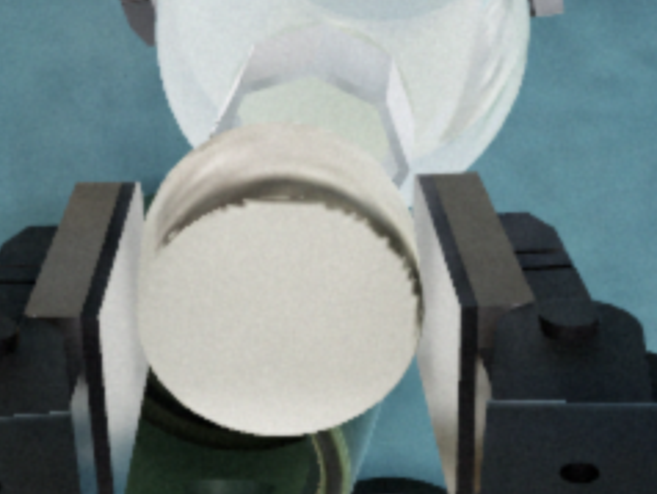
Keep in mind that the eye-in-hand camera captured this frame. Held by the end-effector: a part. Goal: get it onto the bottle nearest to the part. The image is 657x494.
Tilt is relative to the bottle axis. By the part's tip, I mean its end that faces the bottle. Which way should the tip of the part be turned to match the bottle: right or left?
Right
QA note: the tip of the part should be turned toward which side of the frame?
Right
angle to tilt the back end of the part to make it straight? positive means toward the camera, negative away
-3°
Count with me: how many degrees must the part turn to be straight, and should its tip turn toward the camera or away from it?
3 degrees, toward the camera.
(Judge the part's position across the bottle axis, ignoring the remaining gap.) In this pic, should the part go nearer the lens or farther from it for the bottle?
Nearer
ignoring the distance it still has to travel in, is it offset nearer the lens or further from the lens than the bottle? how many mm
further from the lens, 3.1 mm
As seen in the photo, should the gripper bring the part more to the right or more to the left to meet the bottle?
It should bring it more to the right.
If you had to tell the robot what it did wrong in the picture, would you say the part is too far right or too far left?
I'd say it's too far left.
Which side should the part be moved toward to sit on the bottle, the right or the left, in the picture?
right
